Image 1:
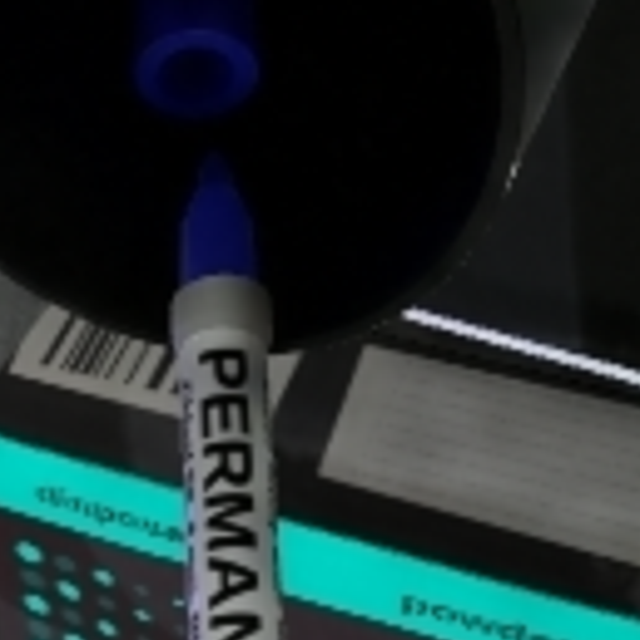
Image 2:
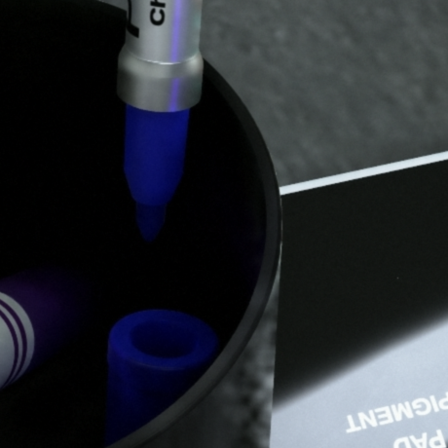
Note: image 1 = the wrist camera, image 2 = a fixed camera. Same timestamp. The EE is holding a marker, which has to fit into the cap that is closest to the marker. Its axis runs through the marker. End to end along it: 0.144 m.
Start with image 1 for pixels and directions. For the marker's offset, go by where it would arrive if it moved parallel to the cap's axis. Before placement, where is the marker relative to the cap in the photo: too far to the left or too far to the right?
It's too far to the right.

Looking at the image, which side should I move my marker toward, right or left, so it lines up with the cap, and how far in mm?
Left, 2.0 mm

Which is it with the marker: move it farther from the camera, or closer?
Move it farther from the camera, 2.9 mm.
